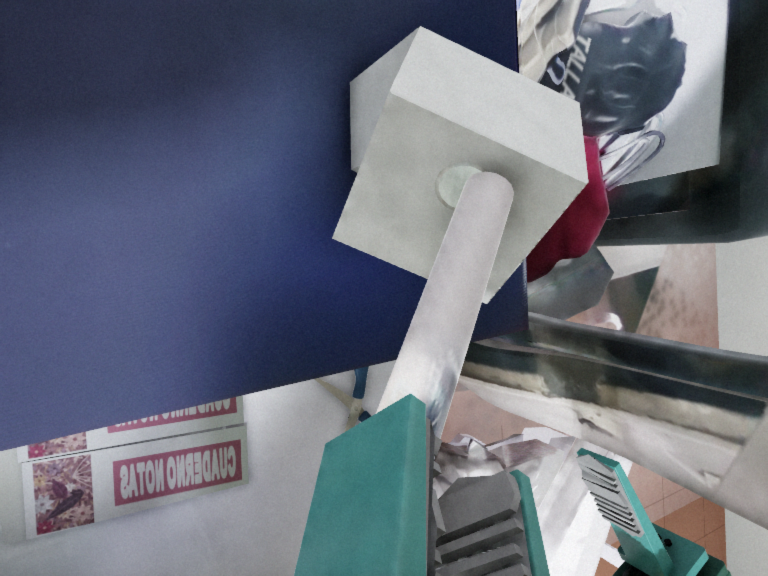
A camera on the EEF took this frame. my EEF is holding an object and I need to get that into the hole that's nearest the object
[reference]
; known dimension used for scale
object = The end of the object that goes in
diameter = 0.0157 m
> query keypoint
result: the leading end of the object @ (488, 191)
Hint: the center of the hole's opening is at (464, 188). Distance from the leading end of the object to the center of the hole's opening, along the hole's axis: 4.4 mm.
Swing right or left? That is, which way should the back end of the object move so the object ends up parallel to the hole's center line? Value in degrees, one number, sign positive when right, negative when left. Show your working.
Leading end at (488, 191)
50 mm back along its center line: (445, 316)
If it were straight, that would be at (474, 304)
The difference has a component of 26.6 px left
At about 3.9 px/mm, that's 26.6 / 3.9 = 6.8 mm
Its back end leans asin(6.8 / 50) = 8° that way, so its leading end points right
So: +8
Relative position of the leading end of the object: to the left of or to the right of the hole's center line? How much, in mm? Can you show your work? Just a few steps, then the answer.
Leading end at (488, 191), hole at (464, 188)
Gap along the axis ≈ 4.4 mm
Pushed straight in, it lands at (489, 183)
Its miss has a component of 24.4 px right
Scale that way ≈ 3.08 px/mm
Offset = 24.4 / 3.08 = 7.9 mm
So: Right, 7.9 mm
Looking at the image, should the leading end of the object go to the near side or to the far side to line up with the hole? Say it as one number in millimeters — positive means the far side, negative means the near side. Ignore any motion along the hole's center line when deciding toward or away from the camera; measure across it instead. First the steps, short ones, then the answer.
Leading end at (488, 191), hole at (464, 188)
Gap along the axis ≈ 4.4 mm
Pushed straight in, it lands at (489, 183)
Its miss has a component of 7.7 px to the near side
Scale that way ≈ 2.59 px/mm
Offset = 7.7 / 2.59 = 3.0 mm
So: +3.0
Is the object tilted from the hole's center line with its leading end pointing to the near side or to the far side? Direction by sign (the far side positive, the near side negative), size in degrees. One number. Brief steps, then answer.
Leading end at (488, 191)
50 mm back along its center line: (445, 316)
If it were straight, that would be at (474, 304)
The difference has a component of 19.8 px to the far side
At about 2.61 px/mm, that's 19.8 / 2.61 = 7.6 mm
Its back end leans asin(7.6 / 50) = 9° that way, so its leading end points to the near side
So: -9
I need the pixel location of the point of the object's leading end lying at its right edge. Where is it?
(513, 196)
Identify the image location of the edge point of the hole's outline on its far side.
(461, 209)
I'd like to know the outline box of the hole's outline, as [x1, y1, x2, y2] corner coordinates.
[438, 165, 490, 209]
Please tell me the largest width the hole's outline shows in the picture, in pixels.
52 px
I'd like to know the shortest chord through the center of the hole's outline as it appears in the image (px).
43 px
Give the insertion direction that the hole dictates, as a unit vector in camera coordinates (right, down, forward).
[0.21, -0.70, 0.68]
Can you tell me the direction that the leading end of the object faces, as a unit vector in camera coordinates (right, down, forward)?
[0.34, -0.77, 0.54]
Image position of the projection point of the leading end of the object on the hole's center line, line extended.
(462, 196)
